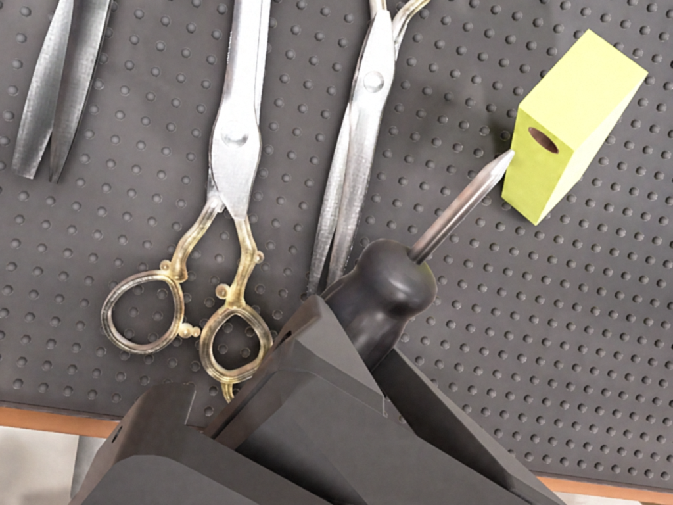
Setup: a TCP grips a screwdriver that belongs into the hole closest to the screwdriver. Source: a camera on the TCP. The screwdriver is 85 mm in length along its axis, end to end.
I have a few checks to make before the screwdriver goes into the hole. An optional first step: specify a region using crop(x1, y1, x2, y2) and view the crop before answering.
crop(400, 80, 570, 250)
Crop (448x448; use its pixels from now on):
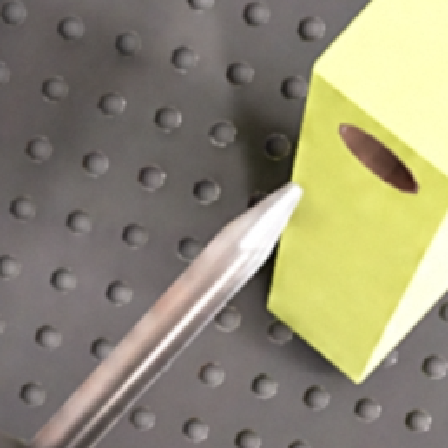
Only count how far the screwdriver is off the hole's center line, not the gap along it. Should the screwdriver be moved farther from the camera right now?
No
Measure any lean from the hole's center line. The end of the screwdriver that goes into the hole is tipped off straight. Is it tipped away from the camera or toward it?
toward
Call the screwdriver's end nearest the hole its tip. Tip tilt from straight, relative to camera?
20° toward the camera.
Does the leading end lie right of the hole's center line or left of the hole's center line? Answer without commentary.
Left
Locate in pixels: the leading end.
x=298, y=185
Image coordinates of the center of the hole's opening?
x=378, y=159
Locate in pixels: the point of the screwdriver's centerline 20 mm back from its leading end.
x=151, y=345
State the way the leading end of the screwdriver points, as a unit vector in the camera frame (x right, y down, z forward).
[0.60, -0.70, -0.38]
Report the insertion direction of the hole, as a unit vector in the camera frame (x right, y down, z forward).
[0.68, -0.74, -0.04]
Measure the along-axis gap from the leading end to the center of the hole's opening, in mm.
5.4
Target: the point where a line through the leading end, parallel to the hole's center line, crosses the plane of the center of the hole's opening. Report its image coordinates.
x=339, y=140
